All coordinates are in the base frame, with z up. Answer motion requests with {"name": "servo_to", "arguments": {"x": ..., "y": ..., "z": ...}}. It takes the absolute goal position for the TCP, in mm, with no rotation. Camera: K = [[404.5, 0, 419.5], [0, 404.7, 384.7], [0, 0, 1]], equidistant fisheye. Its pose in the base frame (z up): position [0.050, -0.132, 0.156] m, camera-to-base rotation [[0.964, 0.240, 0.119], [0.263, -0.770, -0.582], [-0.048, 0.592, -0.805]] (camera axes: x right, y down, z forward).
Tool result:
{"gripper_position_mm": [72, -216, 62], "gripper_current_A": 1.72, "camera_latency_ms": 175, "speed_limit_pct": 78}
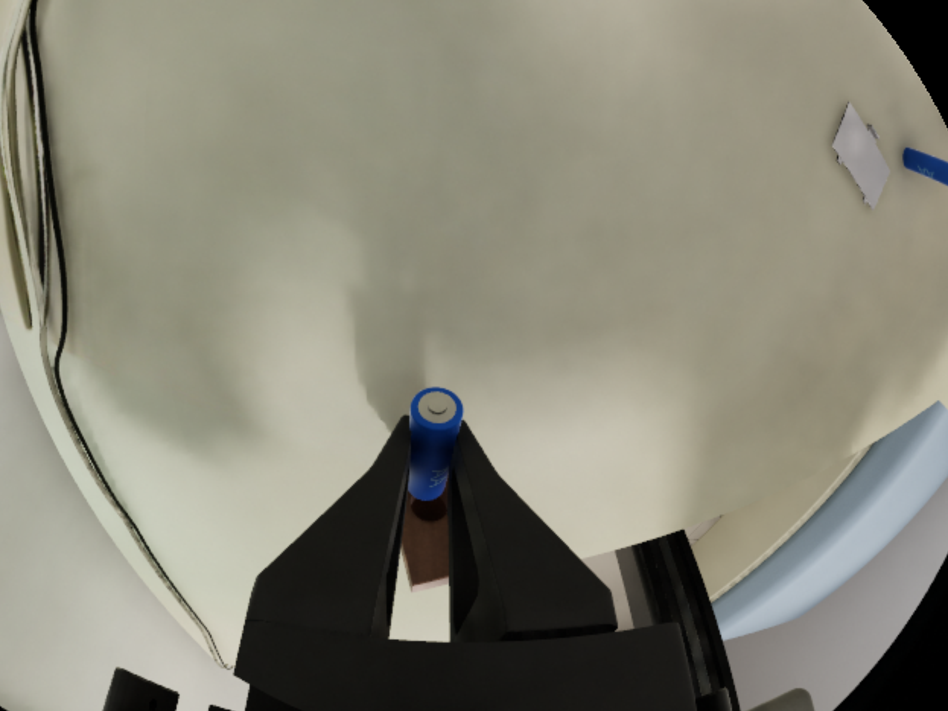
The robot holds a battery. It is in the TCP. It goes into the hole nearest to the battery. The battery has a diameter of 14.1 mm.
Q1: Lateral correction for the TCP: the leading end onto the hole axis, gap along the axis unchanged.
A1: {"name": "servo_to", "arguments": {"x": 75, "y": -217, "z": 66}}
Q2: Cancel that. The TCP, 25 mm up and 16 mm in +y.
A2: {"name": "servo_to", "arguments": {"x": 72, "y": -200, "z": 87}}
